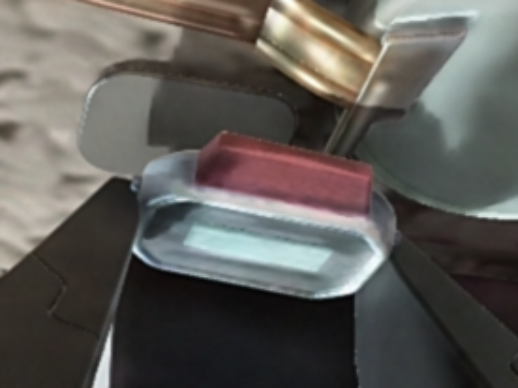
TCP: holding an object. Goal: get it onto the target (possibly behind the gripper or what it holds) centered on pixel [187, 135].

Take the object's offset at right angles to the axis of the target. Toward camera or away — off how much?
2 mm away from the camera.
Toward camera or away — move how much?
2 mm toward the camera.
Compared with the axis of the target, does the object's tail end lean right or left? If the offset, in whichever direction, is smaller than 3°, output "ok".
left
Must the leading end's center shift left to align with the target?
yes
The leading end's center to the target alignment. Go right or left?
left
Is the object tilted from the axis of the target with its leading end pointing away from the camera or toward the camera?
toward
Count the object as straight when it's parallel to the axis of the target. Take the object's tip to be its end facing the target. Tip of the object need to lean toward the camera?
No
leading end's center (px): (262, 203)
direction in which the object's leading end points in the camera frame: [0.09, -0.89, 0.44]
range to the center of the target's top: 19.7 cm
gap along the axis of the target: 10 mm
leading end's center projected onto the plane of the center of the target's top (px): (261, 146)
